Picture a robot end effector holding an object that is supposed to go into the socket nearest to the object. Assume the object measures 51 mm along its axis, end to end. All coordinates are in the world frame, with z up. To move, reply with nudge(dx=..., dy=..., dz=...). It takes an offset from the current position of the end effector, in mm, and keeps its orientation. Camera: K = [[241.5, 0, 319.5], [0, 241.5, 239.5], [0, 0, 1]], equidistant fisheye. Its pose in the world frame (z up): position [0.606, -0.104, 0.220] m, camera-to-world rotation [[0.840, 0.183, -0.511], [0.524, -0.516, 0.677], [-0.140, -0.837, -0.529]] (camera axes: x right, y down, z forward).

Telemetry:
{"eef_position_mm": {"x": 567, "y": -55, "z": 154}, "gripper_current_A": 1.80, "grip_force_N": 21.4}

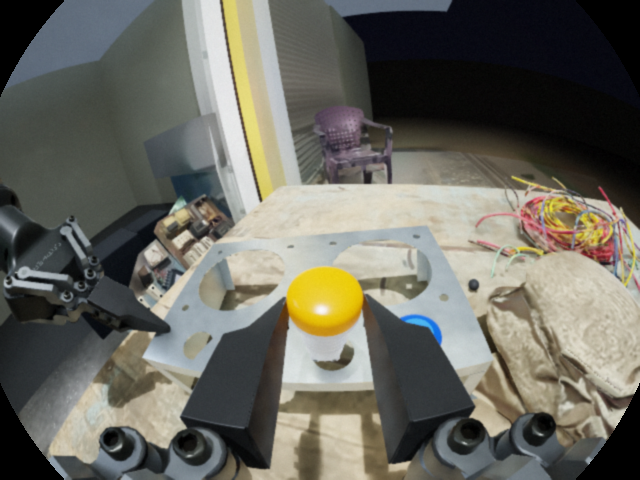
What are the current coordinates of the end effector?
{"x": 567, "y": -55, "z": 154}
